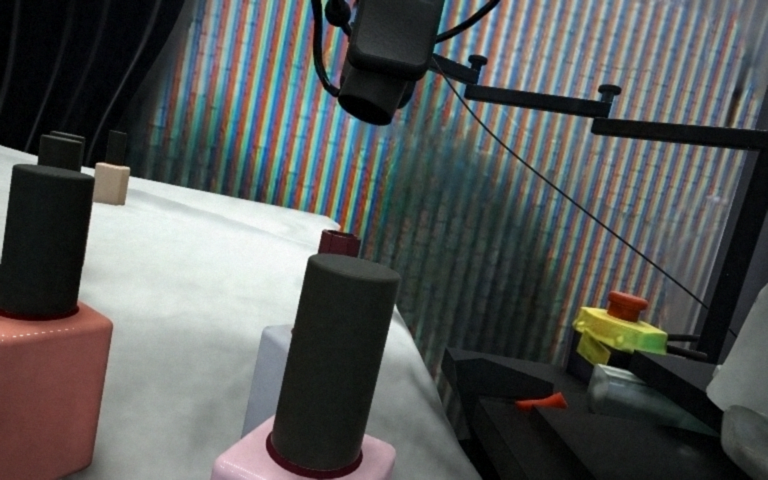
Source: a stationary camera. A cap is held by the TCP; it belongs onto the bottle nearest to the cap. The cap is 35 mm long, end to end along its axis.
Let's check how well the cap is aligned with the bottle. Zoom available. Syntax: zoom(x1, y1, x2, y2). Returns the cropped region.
zoom(210, 50, 440, 280)
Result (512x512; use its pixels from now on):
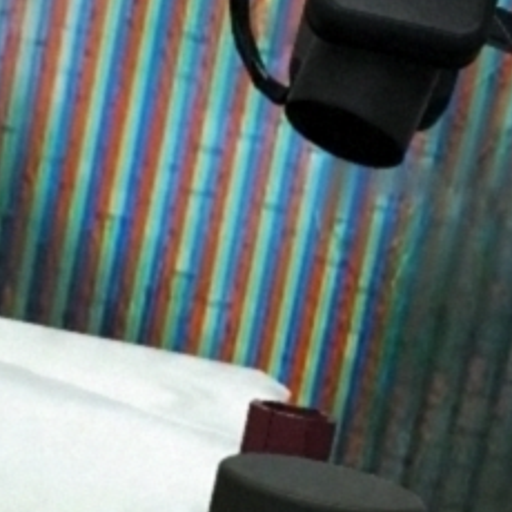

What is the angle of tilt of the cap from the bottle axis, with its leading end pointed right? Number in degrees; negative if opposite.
-10

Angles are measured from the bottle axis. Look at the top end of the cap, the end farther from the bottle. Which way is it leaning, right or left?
Right

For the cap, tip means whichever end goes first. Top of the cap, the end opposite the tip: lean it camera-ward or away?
Camera-ward

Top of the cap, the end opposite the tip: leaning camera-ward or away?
Away

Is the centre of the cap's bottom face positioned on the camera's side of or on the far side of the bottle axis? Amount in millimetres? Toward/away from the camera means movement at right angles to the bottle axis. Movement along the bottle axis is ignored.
Can't tell exactly from this view: somewhere between 3.0 mm to the camera's side and 7.0 mm to the far side. A closer look or another angle would help.

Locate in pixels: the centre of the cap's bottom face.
[343, 136]

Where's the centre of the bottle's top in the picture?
[295, 410]

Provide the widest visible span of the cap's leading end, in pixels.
131

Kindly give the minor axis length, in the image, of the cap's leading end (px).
46

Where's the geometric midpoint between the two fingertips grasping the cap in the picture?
[383, 74]

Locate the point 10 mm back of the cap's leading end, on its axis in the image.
[371, 69]

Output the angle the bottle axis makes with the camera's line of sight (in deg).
82

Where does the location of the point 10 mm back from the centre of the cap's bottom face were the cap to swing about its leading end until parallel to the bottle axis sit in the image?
[359, 58]

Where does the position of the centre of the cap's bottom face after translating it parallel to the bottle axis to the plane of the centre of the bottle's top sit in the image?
[284, 409]

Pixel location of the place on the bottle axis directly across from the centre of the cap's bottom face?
[354, 140]
